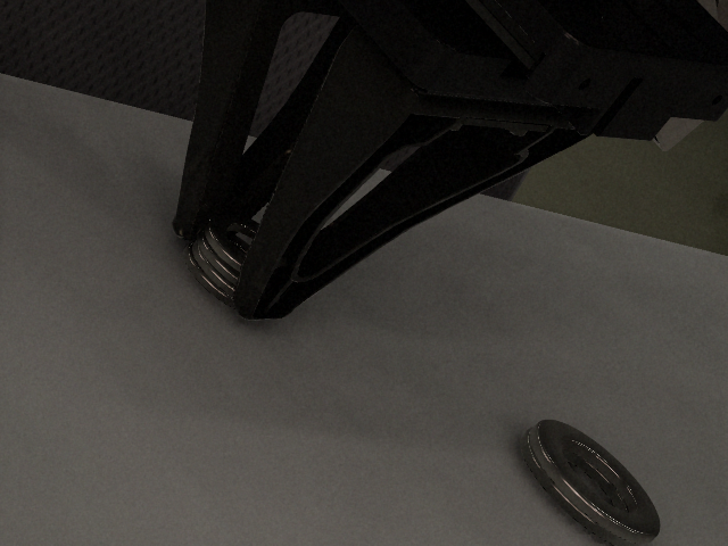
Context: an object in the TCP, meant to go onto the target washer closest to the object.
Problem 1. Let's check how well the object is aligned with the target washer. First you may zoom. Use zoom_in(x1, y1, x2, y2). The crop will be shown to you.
zoom_in(150, 180, 290, 320)
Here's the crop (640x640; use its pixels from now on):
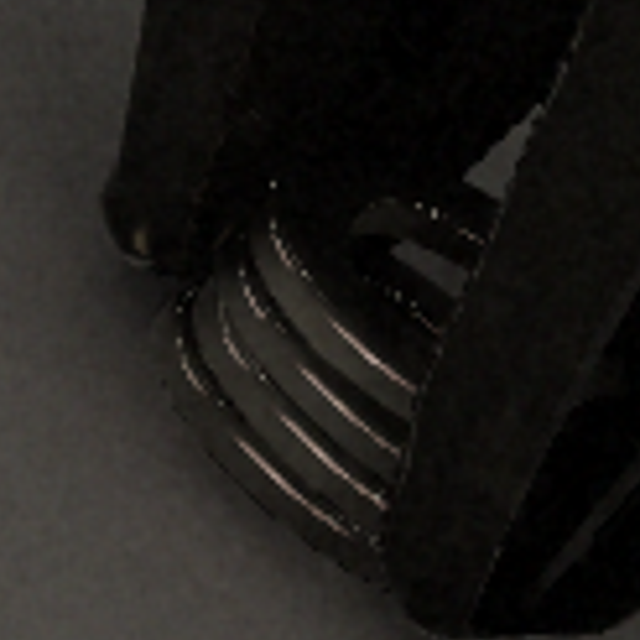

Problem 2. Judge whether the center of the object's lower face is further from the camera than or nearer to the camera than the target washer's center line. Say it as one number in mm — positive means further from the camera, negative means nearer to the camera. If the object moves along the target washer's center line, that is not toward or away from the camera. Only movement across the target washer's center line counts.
-0.4

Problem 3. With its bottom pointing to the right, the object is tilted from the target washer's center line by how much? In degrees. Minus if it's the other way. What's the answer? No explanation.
4.1

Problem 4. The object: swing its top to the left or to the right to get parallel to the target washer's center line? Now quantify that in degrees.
4.1 deg right

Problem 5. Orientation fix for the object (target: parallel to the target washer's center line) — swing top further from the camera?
Yes
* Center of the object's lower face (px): (437, 321)
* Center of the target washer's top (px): (416, 356)
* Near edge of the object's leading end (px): (372, 402)
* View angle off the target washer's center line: 70.2 deg
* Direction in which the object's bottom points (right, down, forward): [-0.54, 0.72, 0.44]
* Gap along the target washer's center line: 2.0 mm
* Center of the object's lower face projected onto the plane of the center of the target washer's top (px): (409, 354)
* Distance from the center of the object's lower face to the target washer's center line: 0.5 mm
